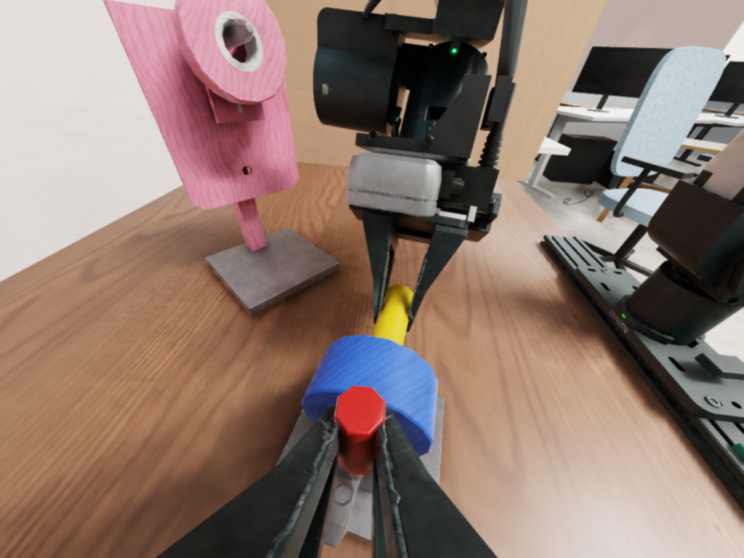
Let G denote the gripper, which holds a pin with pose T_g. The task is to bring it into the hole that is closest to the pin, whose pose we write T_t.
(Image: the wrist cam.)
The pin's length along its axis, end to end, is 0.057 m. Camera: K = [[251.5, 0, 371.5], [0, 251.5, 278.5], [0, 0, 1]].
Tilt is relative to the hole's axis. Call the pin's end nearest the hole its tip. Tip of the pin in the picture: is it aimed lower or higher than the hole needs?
lower
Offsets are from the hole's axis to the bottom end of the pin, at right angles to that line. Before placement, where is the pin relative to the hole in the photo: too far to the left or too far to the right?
It's too far to the right.
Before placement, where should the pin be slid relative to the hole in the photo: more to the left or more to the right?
It should be slid more to the left.
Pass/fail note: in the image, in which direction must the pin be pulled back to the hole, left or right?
Left
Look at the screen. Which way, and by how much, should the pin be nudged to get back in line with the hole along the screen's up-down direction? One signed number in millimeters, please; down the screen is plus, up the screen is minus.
+4 mm
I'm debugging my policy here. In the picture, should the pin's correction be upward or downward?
Downward
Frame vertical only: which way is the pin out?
Toward the top
